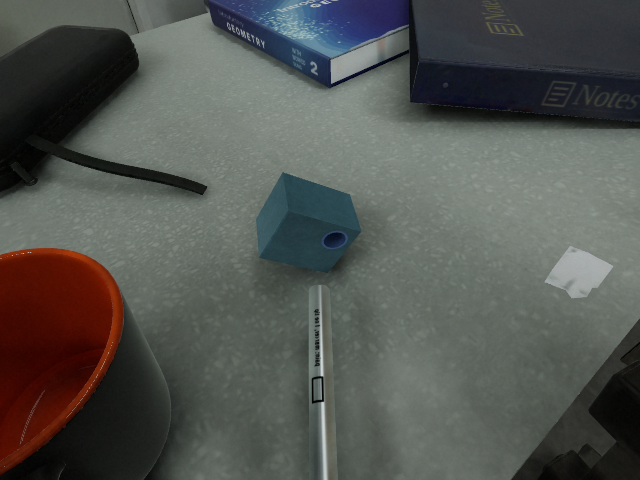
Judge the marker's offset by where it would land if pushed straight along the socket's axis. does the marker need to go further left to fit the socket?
no
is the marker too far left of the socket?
yes
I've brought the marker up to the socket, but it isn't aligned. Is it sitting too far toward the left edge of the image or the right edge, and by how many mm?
The left edge, 13.8 mm
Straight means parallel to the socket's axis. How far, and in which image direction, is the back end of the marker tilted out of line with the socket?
8° to the left
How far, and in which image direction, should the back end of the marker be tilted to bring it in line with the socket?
8° to the right
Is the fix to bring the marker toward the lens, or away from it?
Away from the lens, 3.2 mm.
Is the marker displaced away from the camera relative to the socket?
No
